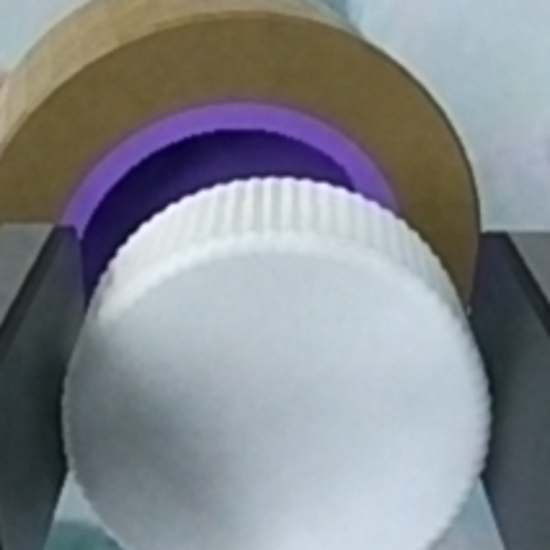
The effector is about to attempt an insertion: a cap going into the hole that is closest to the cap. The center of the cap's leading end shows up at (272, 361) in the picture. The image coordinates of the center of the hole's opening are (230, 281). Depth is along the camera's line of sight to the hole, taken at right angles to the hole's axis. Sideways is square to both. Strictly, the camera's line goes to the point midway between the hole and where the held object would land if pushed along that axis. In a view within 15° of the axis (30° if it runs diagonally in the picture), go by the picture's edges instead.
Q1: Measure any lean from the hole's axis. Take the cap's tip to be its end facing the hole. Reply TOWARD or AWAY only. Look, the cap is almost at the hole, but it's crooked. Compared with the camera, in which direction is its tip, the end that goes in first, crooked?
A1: AWAY

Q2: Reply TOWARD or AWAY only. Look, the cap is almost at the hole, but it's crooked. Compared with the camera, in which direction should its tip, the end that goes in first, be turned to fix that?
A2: TOWARD

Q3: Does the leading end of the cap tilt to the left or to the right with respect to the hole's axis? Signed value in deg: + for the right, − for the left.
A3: 10

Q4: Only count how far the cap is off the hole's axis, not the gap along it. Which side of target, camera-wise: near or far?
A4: Near.

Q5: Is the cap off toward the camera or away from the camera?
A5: toward the camera
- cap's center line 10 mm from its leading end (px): (273, 406)
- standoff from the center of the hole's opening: 27.9 mm
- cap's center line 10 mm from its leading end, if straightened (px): (293, 411)
